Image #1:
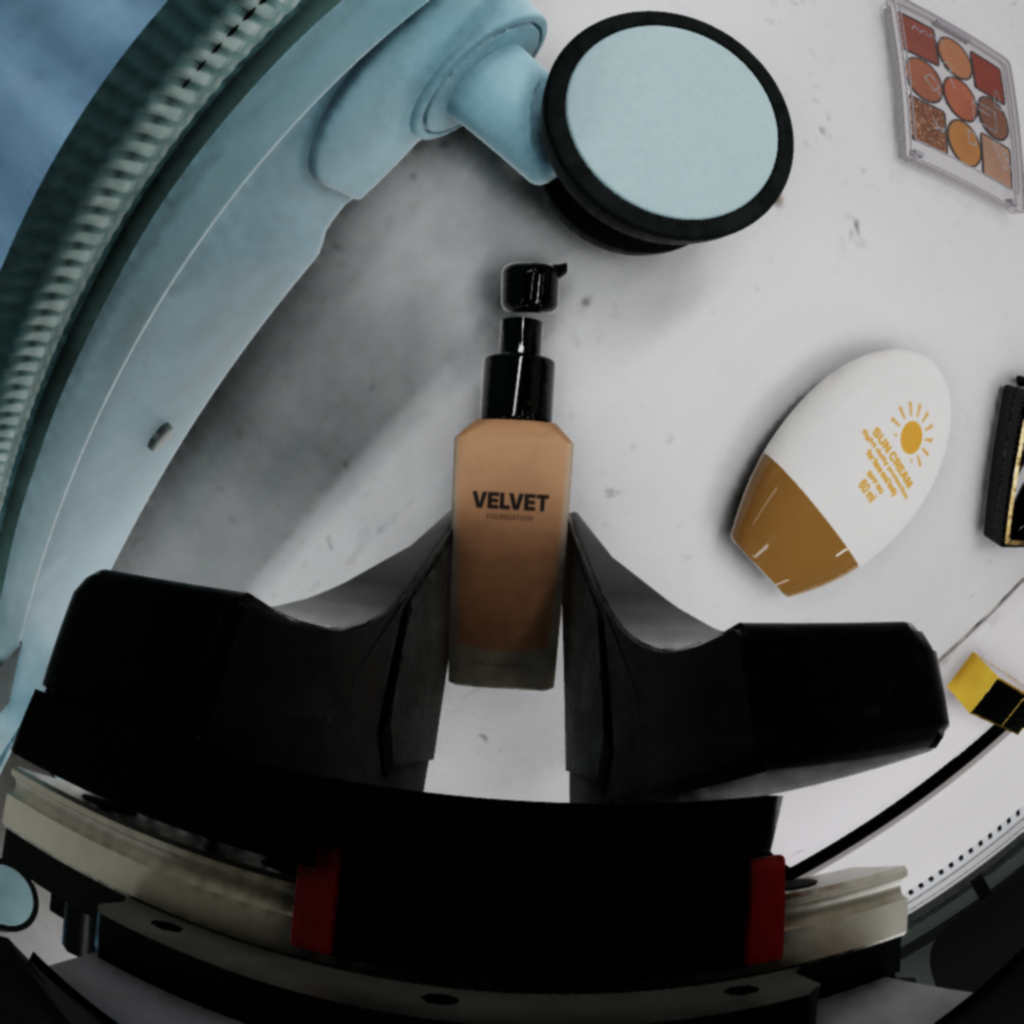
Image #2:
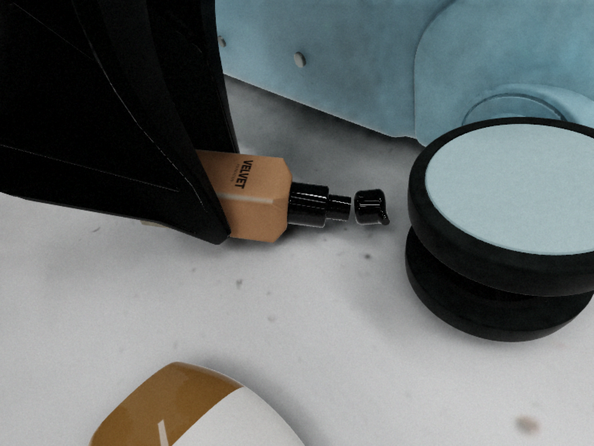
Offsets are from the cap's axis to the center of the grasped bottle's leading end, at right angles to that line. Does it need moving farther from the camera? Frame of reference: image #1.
No.
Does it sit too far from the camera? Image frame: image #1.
Yes.
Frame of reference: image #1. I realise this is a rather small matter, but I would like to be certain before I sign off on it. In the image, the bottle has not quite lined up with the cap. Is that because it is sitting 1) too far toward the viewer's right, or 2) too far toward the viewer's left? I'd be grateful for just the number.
2
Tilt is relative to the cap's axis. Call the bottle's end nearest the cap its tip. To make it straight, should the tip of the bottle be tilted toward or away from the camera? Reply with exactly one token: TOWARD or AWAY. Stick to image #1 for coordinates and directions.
TOWARD
